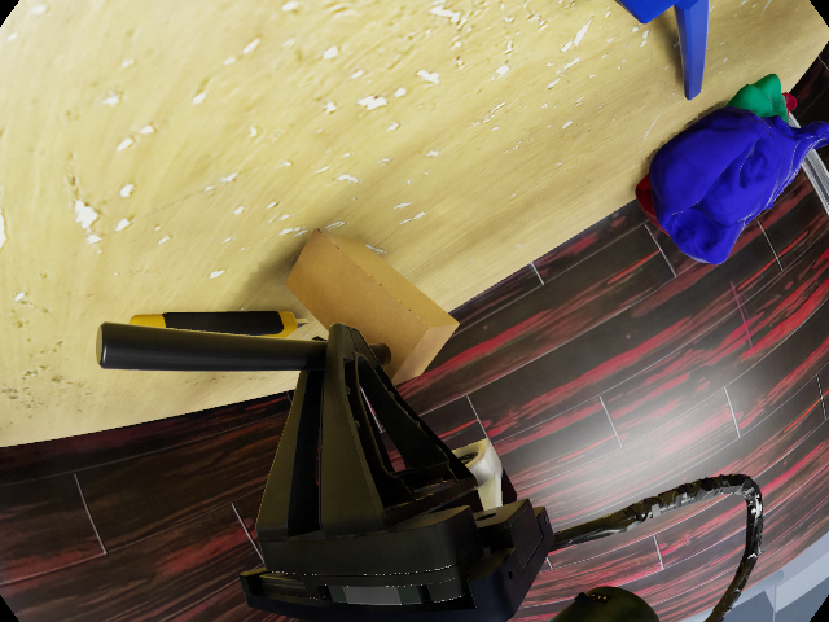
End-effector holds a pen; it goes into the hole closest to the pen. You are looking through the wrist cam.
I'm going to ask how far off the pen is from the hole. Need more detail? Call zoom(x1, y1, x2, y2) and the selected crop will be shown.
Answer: zoom(320, 290, 450, 420)
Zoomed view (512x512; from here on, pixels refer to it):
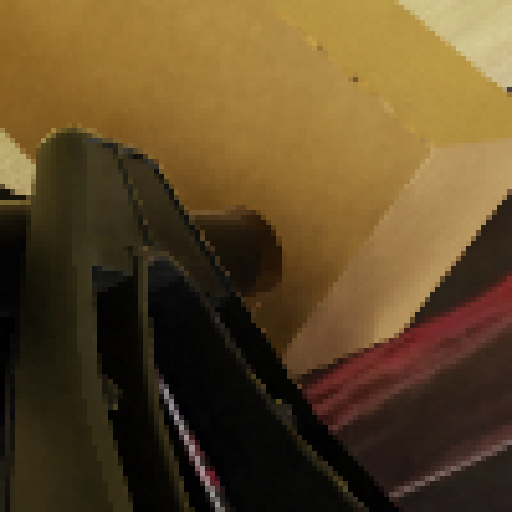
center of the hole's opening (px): [236, 258]
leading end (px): [226, 259]
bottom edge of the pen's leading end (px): [234, 305]
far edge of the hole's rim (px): [193, 268]
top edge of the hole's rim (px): [224, 206]
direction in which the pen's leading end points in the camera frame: [0.46, 0.11, 0.88]
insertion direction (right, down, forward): [0.43, -0.01, 0.90]
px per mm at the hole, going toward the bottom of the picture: 8.3
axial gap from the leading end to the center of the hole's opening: 3.6 mm
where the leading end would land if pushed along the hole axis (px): [242, 255]
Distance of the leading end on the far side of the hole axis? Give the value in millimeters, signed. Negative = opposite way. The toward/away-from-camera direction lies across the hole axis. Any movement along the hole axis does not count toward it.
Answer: -0.9
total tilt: 7 deg
